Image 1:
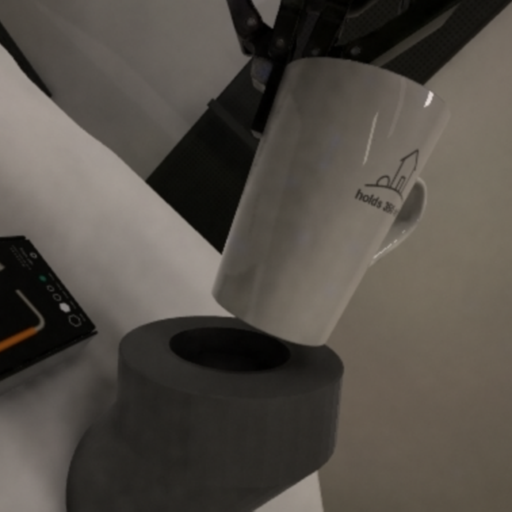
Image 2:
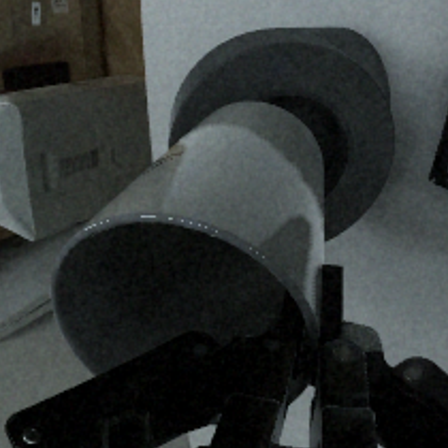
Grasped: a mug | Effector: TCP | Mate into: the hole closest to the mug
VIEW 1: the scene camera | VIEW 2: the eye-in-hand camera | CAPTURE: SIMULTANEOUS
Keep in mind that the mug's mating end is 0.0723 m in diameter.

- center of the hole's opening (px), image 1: (229, 345)
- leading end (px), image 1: (267, 312)
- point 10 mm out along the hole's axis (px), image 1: (230, 329)
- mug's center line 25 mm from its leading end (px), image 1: (284, 273)
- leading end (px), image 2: (254, 167)
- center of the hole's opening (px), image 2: (285, 157)
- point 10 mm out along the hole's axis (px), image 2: (289, 165)
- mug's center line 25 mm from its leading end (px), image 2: (244, 189)
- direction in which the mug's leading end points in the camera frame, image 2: [0.19, -0.32, 0.93]
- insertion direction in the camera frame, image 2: [-0.12, -0.35, 0.93]
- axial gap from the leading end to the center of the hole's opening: 24.7 mm
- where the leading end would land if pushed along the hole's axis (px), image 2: (248, 147)
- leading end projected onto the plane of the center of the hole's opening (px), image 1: (263, 354)

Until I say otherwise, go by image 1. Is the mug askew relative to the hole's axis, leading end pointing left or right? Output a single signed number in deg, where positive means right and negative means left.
-18

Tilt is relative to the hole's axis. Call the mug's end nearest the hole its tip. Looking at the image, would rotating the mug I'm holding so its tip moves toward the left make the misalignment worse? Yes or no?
Yes

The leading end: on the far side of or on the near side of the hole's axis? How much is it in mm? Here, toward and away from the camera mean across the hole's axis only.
8.1 mm to the near side

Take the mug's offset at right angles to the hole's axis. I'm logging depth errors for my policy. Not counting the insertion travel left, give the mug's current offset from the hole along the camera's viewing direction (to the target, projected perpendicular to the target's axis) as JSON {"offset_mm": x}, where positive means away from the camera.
{"offset_mm": -8.1}

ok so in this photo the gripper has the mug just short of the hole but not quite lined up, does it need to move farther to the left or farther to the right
farther to the left

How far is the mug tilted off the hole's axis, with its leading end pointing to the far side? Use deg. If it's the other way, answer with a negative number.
3

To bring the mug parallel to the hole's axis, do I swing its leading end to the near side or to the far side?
near side
